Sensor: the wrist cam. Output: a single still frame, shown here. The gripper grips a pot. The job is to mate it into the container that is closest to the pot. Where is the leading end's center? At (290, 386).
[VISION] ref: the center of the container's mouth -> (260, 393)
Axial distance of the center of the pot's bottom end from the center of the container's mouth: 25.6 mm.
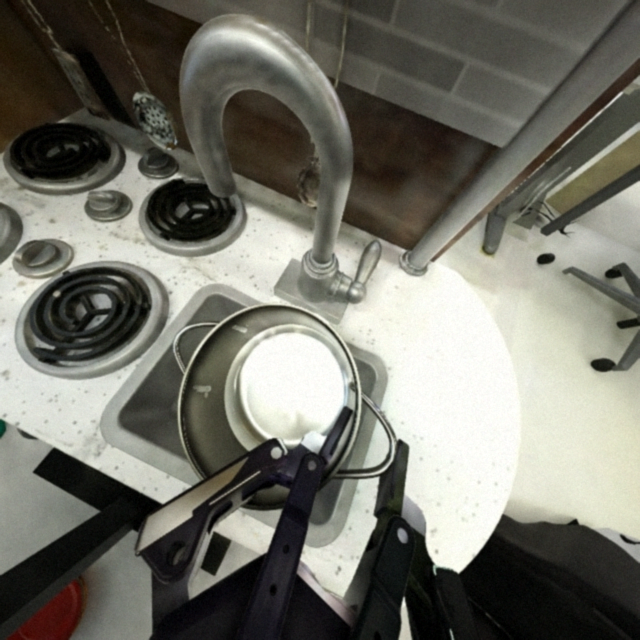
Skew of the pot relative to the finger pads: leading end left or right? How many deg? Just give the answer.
Left, 2 degrees

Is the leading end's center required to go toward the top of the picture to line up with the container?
No

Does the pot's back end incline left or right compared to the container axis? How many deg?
Left, 17 degrees

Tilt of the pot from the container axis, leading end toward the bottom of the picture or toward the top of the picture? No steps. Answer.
Up

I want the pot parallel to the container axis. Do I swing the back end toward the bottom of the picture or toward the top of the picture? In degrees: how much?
Up, 3 degrees
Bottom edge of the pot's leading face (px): (289, 448)
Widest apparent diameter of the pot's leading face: 113 px
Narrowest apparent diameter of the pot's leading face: 104 px
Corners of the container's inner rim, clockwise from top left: (211, 290), (380, 369), (327, 532), (111, 422)
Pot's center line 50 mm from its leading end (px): (269, 390)
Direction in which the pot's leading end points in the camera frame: [0.17, 0.27, 0.95]
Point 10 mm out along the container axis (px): (259, 393)
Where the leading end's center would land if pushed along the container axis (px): (291, 387)
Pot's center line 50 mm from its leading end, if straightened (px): (289, 386)
